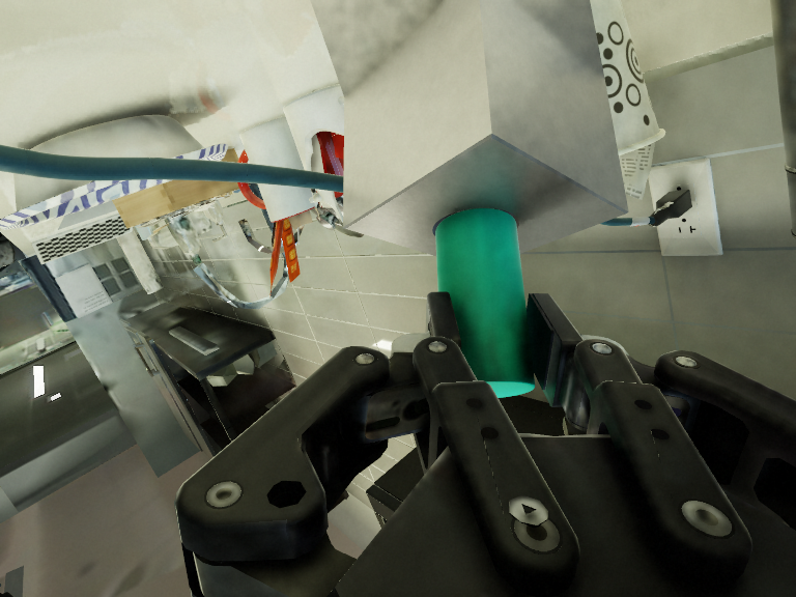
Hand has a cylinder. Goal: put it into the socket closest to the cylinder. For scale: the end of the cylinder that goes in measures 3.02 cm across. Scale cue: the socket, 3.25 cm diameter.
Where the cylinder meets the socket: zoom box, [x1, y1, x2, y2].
[280, 120, 600, 440]
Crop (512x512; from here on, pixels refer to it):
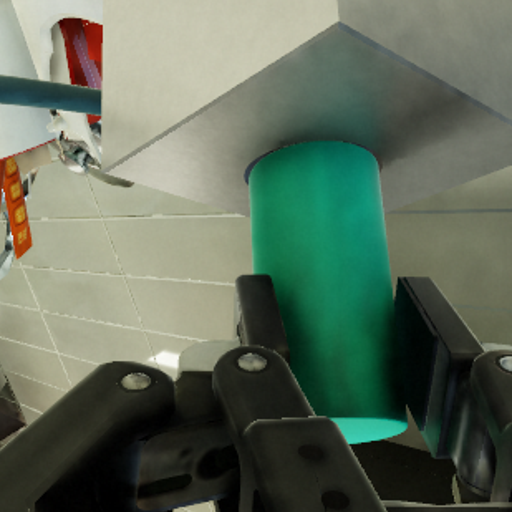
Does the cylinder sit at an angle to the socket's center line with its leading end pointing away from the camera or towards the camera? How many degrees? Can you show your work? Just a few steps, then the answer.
Leading end at [312, 173]
50 mm back along its center line: [331, 380]
If it were straight, that would be at [328, 384]
The difference has a component of 3.1 px towards the camera
At about 0.78 px/mm, that's 3.1 / 0.78 = 4.0 mm
Its back end leans asin(4.0 / 50) = 5° that way, so its leading end points away from the camera
Final answer: 5° away
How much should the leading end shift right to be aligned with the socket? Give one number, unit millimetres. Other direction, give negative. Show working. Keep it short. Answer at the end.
Leading end at [312, 173], socket at [312, 172]
Gap along the axis ≈ 1.3 mm
Pushed straight in, it lands at [312, 168]
Its miss has a component of 0.1 px left
Scale that way ≈ 4.28 px/mm
Offset = 0.1 / 4.28 = 0.0 mm
Final answer: 0.0
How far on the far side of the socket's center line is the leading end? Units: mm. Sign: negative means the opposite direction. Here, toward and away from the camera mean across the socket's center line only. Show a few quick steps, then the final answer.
Leading end at [312, 173], socket at [312, 172]
Gap along the axis ≈ 1.3 mm
Pushed straight in, it lands at [312, 168]
Its miss has a component of 4.1 px towards the camera
Scale that way ≈ 1.79 px/mm
Offset = 4.1 / 1.79 = 2.3 mm
Final answer: -2.3
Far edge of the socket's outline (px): [314, 199]
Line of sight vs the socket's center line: 65°
